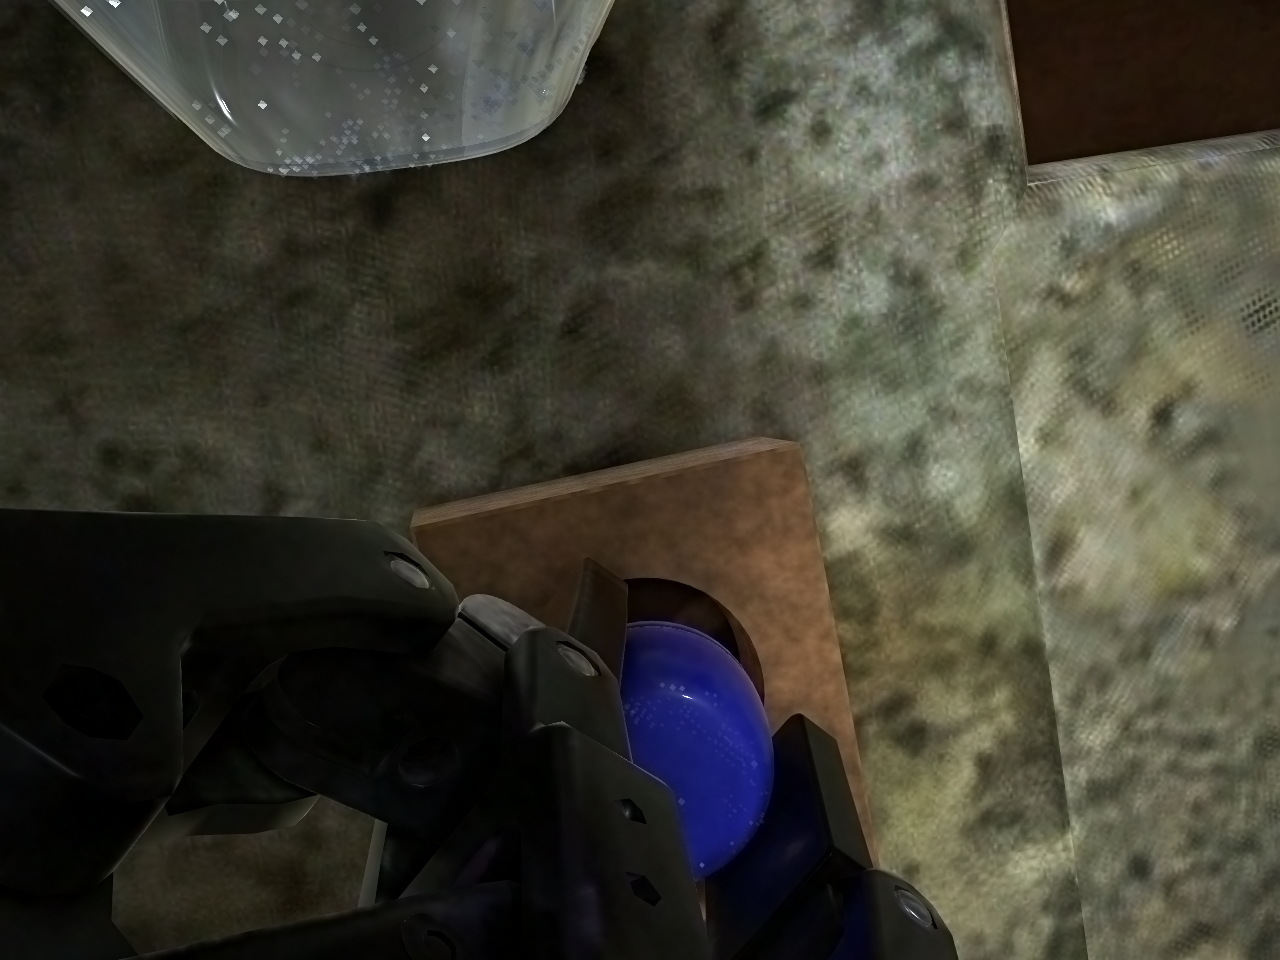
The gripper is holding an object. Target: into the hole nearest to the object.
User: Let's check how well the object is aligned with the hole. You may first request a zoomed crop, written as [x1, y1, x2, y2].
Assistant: [440, 550, 830, 940]
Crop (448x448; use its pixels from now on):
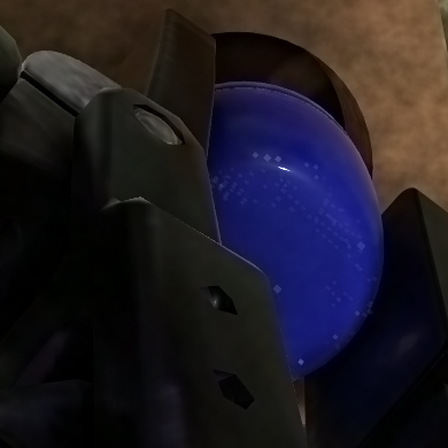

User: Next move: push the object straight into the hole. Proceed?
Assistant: Not yet. Tilt the object's tail end 9 deg to the right and 8 deg toward the top of the picture, pivoting on its leading end. Then slide it straight in.

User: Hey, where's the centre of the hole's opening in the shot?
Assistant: [233, 175]

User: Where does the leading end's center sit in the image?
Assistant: [243, 190]

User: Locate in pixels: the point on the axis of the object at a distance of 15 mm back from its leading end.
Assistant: [243, 244]

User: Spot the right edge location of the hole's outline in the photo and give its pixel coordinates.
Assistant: [374, 169]

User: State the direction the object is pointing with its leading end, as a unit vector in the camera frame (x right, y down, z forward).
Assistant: [0.01, -0.21, 0.98]

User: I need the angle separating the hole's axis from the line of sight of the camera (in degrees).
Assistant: 17 deg

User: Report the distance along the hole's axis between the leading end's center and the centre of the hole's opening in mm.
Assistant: 7.4 mm

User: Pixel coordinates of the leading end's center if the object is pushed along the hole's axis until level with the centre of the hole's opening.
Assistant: [233, 174]
